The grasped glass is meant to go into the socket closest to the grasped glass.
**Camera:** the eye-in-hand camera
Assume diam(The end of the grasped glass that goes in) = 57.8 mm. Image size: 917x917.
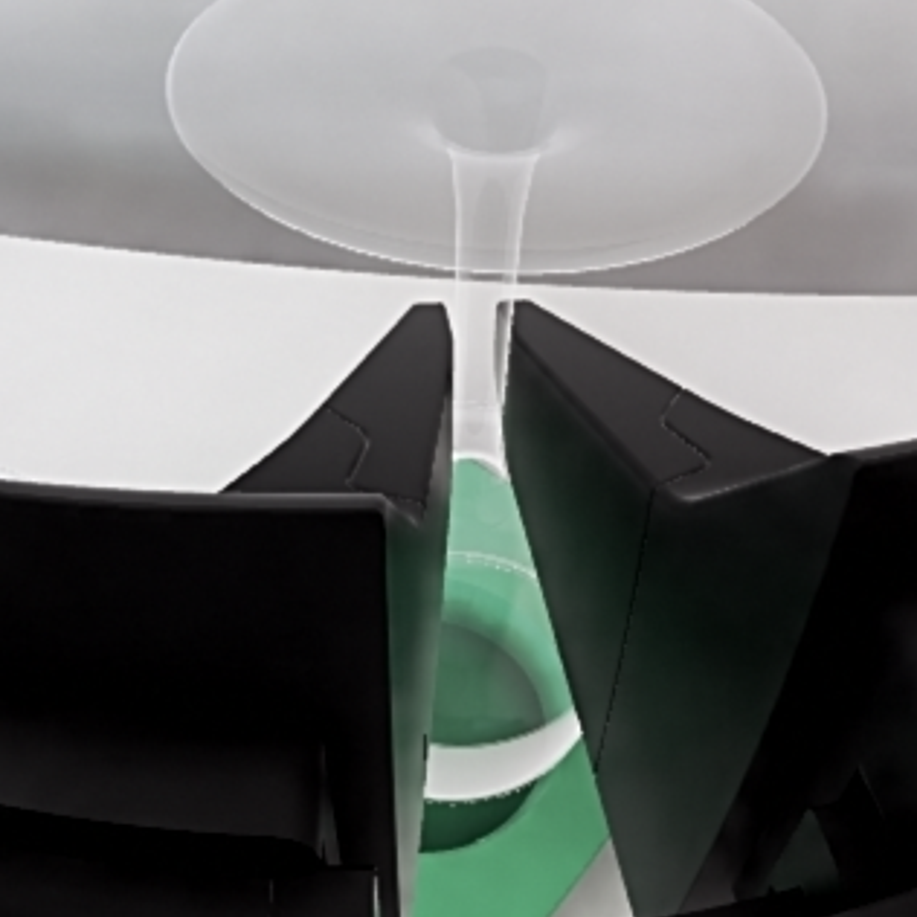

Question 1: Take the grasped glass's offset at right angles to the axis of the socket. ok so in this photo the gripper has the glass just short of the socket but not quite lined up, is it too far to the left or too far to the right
too far to the right

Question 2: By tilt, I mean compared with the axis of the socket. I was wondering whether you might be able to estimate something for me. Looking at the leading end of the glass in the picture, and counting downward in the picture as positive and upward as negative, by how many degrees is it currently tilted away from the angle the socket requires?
+9°

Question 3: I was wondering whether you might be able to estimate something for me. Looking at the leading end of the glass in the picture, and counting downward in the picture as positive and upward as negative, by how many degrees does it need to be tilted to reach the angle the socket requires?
-9°

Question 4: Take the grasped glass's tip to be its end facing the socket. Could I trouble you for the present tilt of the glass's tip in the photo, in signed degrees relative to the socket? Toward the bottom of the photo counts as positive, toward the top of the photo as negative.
+9°

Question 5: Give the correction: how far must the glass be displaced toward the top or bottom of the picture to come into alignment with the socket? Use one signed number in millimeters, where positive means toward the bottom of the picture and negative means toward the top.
+6 mm

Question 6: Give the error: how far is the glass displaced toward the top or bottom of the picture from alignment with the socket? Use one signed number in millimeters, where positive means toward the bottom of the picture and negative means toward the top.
-6 mm
